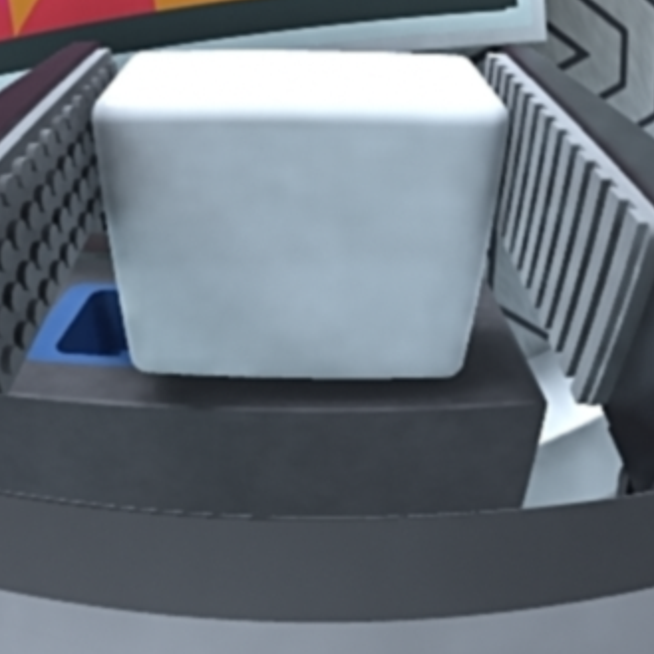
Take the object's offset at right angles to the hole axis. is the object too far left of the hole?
no
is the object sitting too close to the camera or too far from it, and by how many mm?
too close to the camera, 17.3 mm
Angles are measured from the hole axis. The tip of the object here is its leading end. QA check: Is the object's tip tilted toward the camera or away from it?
The tip is tilted 11° away from the camera.
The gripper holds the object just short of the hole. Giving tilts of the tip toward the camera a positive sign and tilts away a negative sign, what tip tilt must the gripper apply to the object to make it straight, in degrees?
+11°
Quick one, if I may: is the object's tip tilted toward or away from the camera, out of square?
Away
